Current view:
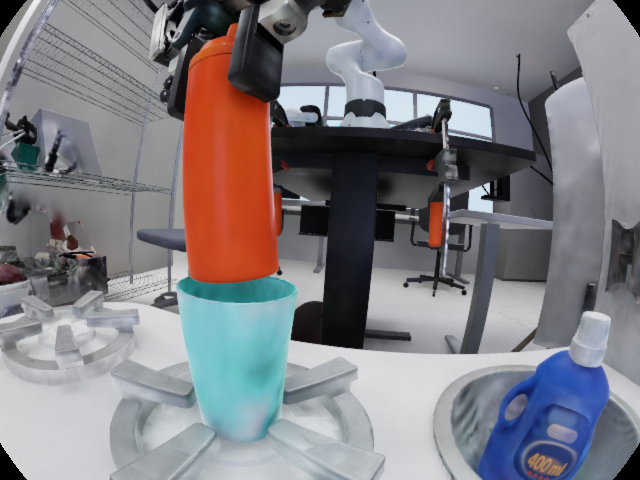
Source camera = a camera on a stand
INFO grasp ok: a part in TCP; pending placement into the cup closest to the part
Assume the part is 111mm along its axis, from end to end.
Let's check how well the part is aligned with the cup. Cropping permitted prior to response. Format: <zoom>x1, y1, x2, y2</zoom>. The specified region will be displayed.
<zoom>70, 50, 440, 420</zoom>
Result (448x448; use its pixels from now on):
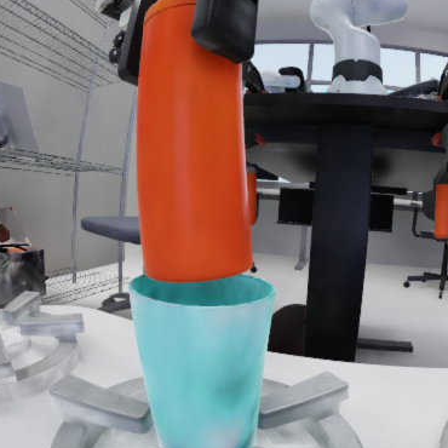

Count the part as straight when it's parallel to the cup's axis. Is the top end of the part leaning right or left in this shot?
Left.

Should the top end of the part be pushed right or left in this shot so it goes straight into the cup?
Right.

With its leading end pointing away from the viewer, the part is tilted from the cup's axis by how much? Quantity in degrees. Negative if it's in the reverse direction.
0.0

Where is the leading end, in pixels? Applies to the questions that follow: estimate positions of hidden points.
(199, 270)

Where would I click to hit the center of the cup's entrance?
(202, 284)

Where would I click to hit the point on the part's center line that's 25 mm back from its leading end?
(193, 192)

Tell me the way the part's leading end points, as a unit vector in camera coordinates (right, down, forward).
[0.04, 0.99, 0.10]

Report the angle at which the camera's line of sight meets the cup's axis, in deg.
75.8 degrees

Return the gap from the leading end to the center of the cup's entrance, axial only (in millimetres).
5 mm

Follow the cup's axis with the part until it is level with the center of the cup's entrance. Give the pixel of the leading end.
(198, 284)
